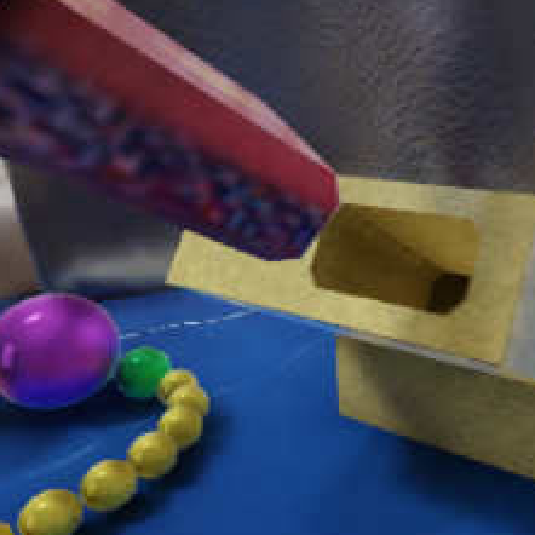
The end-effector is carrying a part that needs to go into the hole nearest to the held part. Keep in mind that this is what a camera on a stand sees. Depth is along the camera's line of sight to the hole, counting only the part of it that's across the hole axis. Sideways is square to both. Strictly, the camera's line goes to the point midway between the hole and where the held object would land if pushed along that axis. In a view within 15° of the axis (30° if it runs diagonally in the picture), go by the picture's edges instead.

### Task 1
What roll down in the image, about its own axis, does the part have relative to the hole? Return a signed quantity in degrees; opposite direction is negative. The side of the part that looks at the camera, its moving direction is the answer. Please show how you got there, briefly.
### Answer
Across its leading end, its midline runs from (256,218) to (308,148)
Matched to the hole, that would run from (268,224) to (296,143)
So it's rolled about 29° down in the image
=> +29
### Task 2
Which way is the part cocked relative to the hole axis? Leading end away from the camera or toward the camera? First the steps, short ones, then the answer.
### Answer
If it were straight, the part would be seen about 47° from end-on
It's seen about 56° from end-on
Its rear end leans 56 - 47 = 9° away from the camera, so its leading end points toward the camera
=> toward
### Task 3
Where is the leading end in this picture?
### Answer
(282,183)
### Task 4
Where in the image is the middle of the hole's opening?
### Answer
(389,254)
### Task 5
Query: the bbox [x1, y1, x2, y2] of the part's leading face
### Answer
[221, 108, 359, 276]
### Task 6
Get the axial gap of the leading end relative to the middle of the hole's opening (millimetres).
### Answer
23.7
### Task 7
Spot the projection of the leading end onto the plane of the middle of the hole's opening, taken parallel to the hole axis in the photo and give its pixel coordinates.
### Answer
(391,250)
